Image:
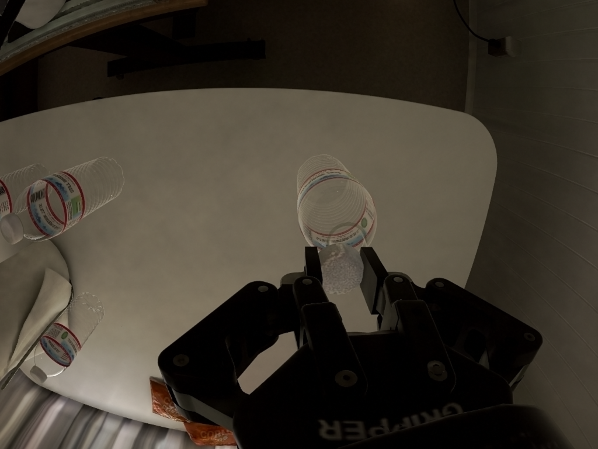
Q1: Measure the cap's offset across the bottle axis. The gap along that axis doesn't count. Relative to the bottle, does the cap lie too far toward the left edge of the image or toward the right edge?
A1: It lies too far toward the left edge.
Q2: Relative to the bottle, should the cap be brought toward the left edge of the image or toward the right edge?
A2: It should be brought toward the right edge.
